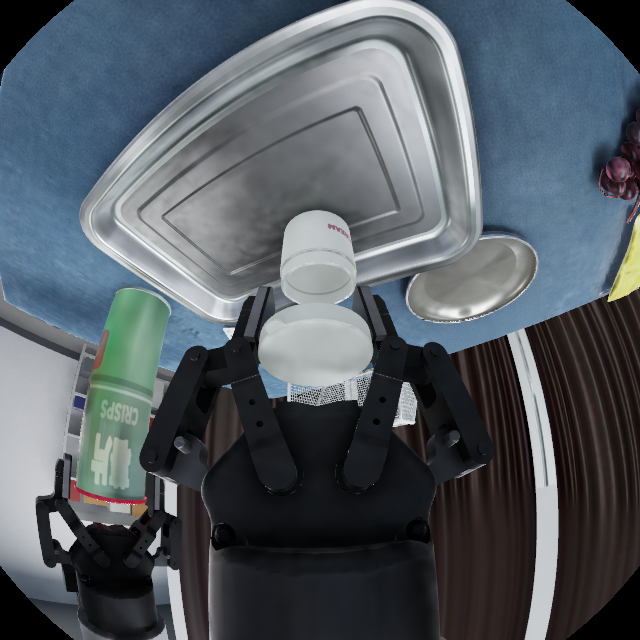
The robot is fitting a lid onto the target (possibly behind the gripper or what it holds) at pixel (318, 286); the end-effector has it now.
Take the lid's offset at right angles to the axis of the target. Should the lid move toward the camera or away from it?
away
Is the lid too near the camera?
Yes
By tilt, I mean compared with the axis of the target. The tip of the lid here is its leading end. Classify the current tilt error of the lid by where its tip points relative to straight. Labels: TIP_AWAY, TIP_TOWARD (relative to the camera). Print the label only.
TIP_AWAY
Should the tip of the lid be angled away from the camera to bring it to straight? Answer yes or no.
no
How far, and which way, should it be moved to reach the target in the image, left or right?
2.6 mm right
